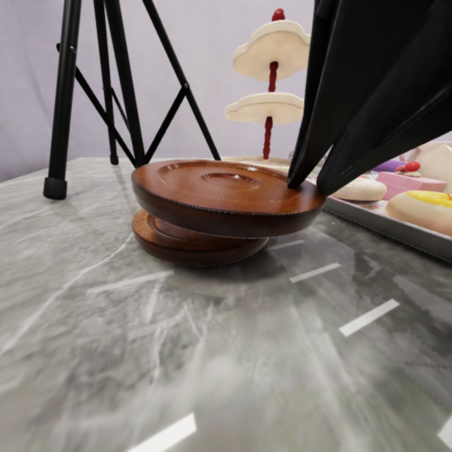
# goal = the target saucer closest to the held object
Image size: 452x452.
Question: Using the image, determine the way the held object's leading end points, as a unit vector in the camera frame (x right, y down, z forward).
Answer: [-0.10, 0.86, 0.50]

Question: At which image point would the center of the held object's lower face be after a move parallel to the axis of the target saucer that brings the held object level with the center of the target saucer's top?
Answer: [226, 224]

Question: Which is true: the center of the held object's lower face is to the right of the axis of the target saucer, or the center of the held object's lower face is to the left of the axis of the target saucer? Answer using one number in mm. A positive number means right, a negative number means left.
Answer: 17.1

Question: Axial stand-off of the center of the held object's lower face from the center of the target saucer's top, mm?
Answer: 24.5 mm

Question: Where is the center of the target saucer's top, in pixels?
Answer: [205, 212]

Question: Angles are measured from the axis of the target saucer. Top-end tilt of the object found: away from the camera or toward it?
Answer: The top end is tilted 3° toward the camera.

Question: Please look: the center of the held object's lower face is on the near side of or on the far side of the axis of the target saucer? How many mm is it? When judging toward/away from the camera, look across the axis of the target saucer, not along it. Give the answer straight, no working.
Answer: near side, 20.9 mm

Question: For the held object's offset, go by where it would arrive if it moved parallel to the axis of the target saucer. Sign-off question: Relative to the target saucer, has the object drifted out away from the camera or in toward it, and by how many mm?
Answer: In toward the camera, 20.9 mm

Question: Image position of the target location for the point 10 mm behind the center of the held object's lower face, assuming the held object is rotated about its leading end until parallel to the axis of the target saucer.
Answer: [229, 176]

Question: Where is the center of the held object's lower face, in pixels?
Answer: [228, 191]

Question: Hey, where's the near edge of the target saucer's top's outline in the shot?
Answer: [199, 252]

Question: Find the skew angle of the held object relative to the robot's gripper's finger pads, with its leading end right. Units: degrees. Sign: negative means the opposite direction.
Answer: 9
